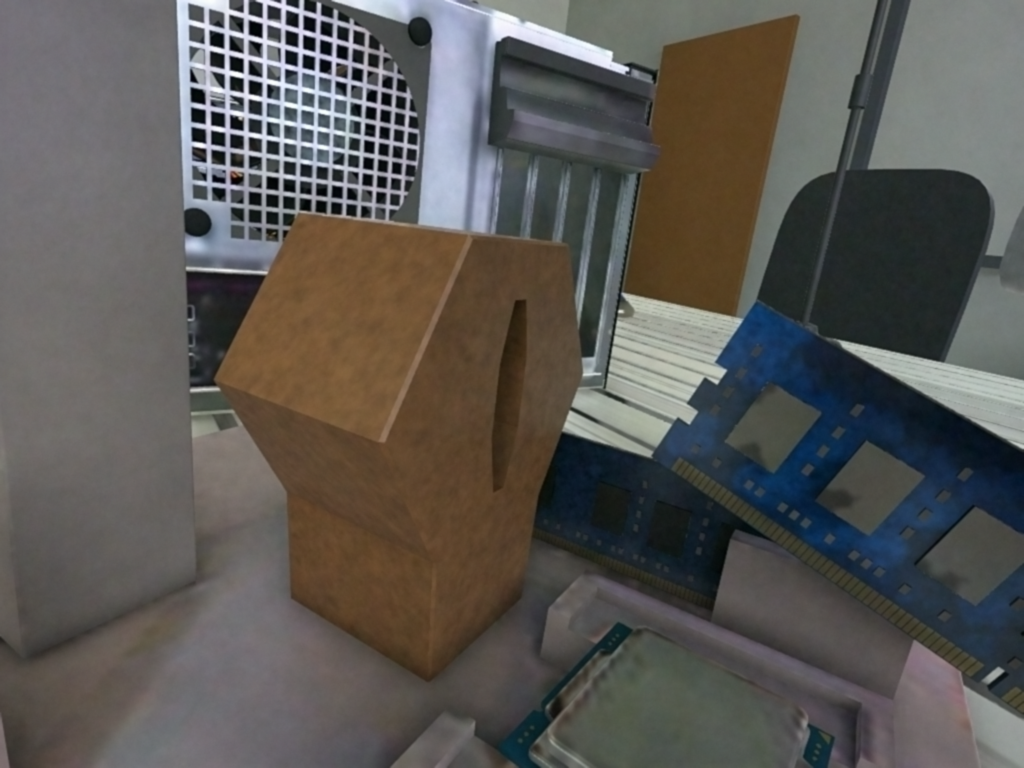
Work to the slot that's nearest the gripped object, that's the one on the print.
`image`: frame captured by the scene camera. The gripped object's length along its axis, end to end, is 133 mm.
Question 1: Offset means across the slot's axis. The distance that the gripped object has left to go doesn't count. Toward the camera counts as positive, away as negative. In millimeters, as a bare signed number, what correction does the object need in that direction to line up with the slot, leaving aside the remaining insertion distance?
3
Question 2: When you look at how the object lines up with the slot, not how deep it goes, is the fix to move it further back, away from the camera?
No
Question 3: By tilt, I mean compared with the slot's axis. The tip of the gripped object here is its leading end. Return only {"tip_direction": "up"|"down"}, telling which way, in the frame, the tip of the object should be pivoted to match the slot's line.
{"tip_direction": "down"}
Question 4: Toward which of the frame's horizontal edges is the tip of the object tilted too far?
Toward the top edge
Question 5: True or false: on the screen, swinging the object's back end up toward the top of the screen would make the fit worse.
False
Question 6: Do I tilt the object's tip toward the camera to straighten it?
No.
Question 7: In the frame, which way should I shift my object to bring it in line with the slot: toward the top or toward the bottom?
bottom
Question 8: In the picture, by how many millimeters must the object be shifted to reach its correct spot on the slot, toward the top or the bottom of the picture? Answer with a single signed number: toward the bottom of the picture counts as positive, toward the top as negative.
+11 mm
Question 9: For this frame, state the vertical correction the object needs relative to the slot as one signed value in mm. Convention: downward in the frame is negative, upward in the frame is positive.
-11 mm
